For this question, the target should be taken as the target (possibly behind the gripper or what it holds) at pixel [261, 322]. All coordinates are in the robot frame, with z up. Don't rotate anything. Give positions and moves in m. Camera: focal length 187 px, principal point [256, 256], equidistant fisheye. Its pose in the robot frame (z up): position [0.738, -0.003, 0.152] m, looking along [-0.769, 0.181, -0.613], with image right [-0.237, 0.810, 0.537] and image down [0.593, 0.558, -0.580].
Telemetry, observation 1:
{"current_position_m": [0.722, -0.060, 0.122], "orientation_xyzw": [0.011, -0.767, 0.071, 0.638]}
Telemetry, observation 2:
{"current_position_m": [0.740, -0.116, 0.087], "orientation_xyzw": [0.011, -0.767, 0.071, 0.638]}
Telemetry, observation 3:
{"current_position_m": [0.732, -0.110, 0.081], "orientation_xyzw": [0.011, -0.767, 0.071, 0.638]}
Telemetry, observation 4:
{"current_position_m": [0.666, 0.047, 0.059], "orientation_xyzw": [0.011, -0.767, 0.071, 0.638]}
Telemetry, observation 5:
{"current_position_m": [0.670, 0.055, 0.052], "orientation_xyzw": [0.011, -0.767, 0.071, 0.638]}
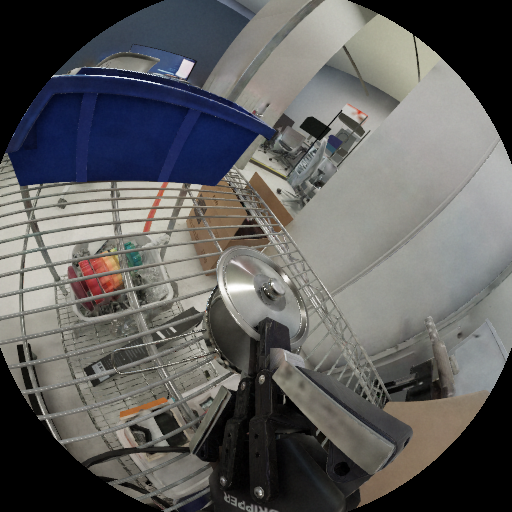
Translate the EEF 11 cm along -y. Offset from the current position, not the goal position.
[0.000, -0.110, 0.000]
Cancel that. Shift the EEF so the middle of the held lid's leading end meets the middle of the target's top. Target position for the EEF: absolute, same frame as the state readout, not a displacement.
[0.682, 0.067, 0.032]
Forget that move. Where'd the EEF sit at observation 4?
[0.666, 0.047, 0.059]
